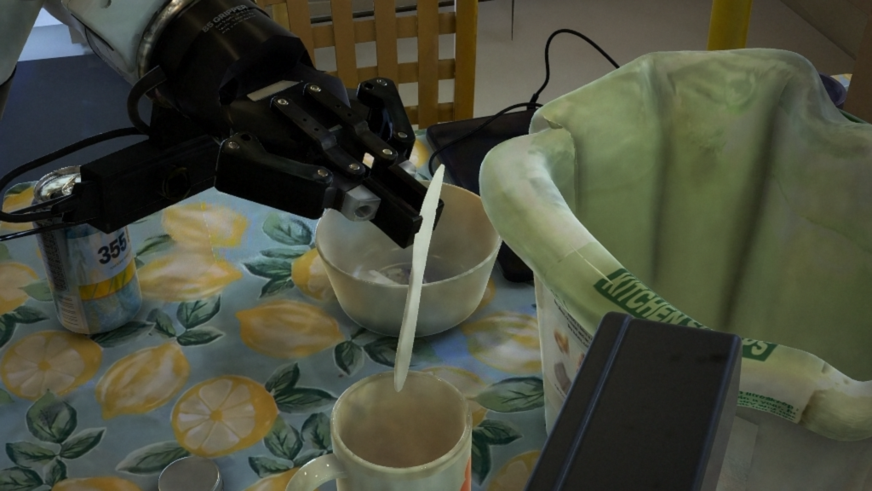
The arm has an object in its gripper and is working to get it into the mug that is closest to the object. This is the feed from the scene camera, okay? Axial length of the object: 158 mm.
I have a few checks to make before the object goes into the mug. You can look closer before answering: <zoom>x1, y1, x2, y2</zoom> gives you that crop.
<zoom>280, 281, 490, 491</zoom>
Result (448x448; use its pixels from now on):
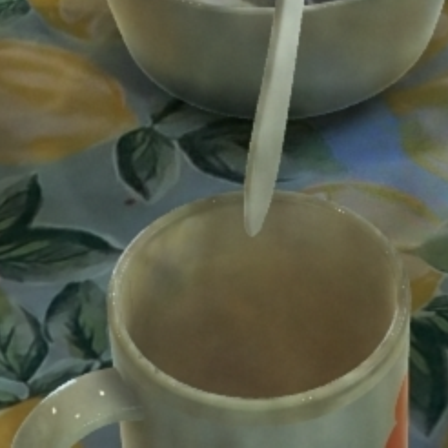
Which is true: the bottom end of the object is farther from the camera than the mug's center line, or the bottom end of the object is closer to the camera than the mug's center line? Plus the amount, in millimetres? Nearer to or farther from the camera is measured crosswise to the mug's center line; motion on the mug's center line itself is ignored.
farther, 12.9 mm
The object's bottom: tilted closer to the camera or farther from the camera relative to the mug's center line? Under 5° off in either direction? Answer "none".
none
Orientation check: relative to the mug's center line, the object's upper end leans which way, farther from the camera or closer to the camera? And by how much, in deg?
closer, 1°
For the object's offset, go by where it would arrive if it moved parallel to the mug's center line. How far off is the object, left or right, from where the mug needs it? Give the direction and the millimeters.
1.1 mm left
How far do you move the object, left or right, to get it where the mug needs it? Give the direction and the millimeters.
1.1 mm right
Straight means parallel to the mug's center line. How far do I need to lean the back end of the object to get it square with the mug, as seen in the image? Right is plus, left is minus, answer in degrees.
-9°
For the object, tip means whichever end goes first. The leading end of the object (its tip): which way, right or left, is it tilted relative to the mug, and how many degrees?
Left, 9°
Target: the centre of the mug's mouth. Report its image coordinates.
(258, 293)
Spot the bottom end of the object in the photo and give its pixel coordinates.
(252, 234)
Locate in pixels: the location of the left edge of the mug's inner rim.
(119, 300)
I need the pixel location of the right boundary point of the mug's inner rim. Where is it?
(397, 286)
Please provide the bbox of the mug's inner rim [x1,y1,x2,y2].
[121, 198, 397, 397]
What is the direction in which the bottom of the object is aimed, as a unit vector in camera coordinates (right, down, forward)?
[-0.14, 0.79, 0.59]
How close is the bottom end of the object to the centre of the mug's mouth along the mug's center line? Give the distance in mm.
9.7 mm
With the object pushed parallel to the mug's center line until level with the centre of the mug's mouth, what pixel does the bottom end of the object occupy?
(253, 260)
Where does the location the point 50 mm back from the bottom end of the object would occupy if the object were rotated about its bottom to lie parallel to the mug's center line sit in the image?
(246, 96)
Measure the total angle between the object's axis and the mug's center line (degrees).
9°
